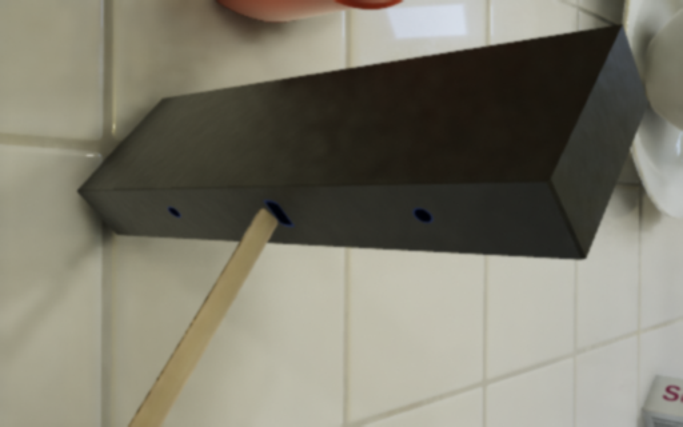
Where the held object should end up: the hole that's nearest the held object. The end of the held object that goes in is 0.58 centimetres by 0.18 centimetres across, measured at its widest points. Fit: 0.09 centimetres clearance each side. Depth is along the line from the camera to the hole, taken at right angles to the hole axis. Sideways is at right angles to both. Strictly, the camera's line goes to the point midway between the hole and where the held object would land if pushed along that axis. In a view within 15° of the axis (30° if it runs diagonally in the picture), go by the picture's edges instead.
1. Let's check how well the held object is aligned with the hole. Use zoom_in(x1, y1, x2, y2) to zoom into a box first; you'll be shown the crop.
zoom_in(160, 160, 320, 320)
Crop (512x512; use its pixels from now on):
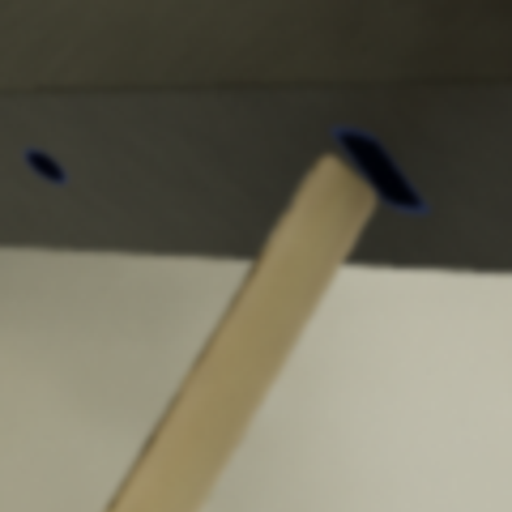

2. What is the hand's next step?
Tilt the held object's rear end 3.2° to the left and 5.0° further from the camera, pivoting on its leading end. Twist it 19.6° clockwise, as seen from its rear end. Shift the held object 1.6 mm to the right and 1.5 mm further from the camera. Then push it straight in.

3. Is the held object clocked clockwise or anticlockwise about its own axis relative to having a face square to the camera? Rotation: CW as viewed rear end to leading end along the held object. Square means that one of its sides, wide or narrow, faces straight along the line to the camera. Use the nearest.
Clockwise

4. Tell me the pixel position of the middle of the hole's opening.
[380, 171]

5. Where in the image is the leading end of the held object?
[349, 175]

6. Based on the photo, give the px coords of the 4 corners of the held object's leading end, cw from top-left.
[317, 154], [326, 149], [382, 197], [372, 202]

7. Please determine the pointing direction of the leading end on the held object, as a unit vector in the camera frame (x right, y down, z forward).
[0.39, -0.71, 0.58]

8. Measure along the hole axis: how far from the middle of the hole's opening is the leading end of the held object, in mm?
2.6 mm

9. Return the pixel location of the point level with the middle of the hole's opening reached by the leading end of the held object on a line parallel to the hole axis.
[368, 149]

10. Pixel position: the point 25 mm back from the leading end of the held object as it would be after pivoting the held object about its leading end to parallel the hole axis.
[152, 449]

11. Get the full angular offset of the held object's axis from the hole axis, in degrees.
5.9°
